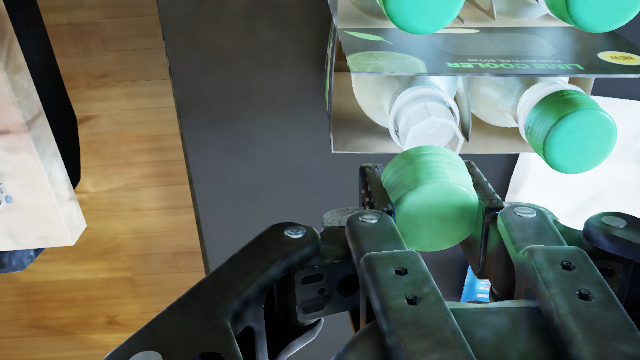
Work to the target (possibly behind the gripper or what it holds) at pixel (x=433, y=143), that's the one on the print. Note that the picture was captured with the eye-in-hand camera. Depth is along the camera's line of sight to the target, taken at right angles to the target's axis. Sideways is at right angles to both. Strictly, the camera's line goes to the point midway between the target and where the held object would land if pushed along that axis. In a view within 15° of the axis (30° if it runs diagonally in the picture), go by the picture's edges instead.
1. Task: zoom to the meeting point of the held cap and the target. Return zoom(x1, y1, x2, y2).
zoom(320, 90, 510, 280)
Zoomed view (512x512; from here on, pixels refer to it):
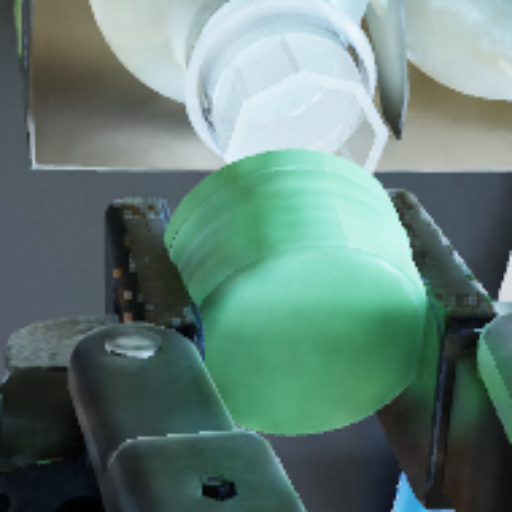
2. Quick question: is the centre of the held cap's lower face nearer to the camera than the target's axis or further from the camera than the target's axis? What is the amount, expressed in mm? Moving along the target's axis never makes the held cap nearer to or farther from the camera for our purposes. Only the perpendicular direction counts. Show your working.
Leading end at [278, 247], target at [306, 145]
Gap along the axis ≈ 28.1 mm
Pushed straight on, it lands at [241, 139]
Its miss has a component of 29.4 px nearer to the camera
Scale that way ≈ 6.98 px/mm
Offset = 29.4 / 6.98 = 4.2 mm
Answer: nearer, 4.2 mm
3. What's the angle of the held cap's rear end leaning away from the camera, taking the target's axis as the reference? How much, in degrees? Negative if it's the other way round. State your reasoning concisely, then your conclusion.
Leading end at [278, 247]
10 mm back along its center line: [295, 304]
If it were straight, that would be at [295, 295]
The difference has a component of 8.5 px further from the camera
At about 8.08 px/mm, that's 8.5 / 8.08 = 1.1 mm
Its rear end leans asin(1.1 / 10) = 6° that way, so its leading end points nearer to the camera
Answer: +6
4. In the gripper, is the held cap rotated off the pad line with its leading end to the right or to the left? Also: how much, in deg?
0 degrees
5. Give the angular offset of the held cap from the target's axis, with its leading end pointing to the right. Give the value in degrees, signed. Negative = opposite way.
+2
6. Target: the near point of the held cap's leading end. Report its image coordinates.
[241, 157]
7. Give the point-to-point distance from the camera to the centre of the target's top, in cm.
18.6 cm
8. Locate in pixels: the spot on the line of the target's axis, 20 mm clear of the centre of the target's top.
[338, 219]
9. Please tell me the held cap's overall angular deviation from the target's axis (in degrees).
6 degrees
